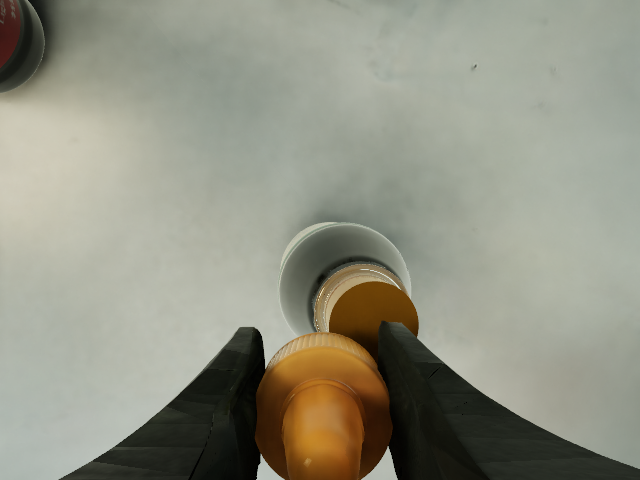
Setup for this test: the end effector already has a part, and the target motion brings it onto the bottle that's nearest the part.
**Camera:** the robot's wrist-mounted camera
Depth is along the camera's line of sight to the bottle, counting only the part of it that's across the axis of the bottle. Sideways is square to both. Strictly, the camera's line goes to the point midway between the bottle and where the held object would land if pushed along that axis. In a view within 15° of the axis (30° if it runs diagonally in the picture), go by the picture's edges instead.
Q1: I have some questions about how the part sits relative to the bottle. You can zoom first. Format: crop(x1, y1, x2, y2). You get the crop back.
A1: crop(100, 120, 460, 480)
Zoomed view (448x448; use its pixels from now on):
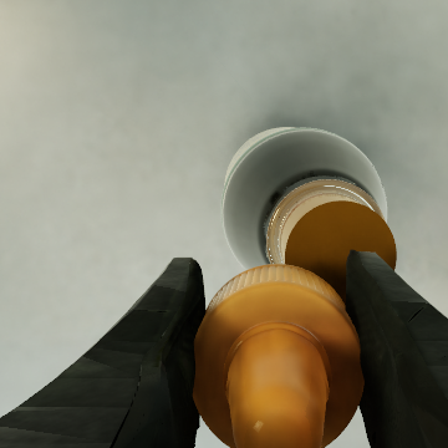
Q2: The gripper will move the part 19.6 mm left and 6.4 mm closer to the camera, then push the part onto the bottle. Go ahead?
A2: No. That move goes the wrong way. Swing the part's tail end 6.5° farther from the camera, pivoting on its leading end. Move the part 19.6 mm right and 6.4 mm closer to the camera. Then push it straight on.
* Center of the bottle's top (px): [341, 256]
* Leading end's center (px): [276, 341]
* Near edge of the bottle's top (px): [318, 205]
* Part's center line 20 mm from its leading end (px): [277, 374]
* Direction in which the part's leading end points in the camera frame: [0.00, 0.05, 1.00]
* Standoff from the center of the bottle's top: 13.3 mm
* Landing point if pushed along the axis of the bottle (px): [272, 319]
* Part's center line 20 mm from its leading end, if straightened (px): [285, 385]
